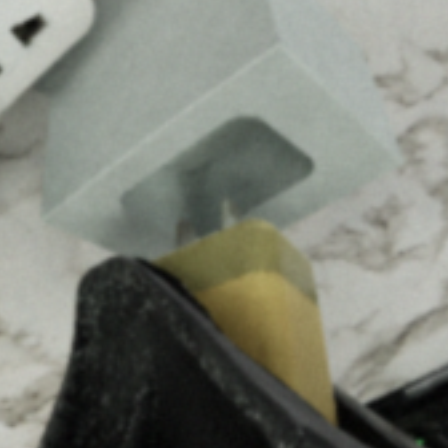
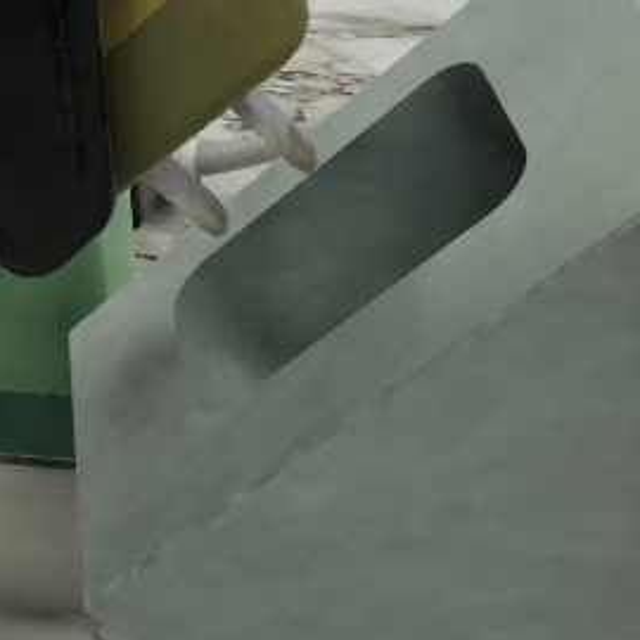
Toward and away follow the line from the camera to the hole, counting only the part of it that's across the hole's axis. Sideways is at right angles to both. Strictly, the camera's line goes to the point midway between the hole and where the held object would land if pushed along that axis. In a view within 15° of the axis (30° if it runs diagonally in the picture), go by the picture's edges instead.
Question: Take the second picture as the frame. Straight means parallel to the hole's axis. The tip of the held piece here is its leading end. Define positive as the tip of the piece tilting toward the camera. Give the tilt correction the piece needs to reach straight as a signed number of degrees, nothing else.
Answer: -2
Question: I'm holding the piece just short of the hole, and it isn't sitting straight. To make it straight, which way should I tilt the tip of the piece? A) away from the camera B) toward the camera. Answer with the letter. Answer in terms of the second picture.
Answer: A
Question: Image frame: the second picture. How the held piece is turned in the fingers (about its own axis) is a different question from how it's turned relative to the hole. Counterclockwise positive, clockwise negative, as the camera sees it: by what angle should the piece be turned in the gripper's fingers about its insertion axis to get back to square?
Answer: 8°
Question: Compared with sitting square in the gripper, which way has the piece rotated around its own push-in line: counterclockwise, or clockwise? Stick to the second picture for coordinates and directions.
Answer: It has rotated clockwise, by 8 degrees.
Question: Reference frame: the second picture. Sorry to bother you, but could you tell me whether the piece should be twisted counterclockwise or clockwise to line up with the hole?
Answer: Counterclockwise
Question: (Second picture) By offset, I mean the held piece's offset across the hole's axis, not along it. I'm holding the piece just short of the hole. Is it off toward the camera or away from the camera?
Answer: It's off away from the camera.
